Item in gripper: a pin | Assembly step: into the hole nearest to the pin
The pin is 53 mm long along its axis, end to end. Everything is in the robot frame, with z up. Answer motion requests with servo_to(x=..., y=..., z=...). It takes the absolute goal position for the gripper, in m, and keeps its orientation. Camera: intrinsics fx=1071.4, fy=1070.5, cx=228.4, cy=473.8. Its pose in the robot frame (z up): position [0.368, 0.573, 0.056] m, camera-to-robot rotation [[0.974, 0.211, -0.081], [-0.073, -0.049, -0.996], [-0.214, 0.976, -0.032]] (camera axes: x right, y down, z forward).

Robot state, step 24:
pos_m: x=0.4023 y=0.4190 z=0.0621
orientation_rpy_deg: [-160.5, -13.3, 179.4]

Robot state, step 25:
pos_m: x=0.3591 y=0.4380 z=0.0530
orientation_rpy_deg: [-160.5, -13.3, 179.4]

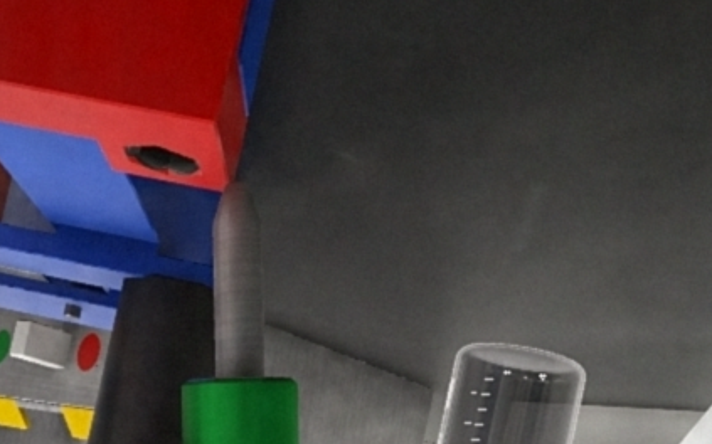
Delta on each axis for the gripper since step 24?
x=-0.0432 y=0.0190 z=-0.0091
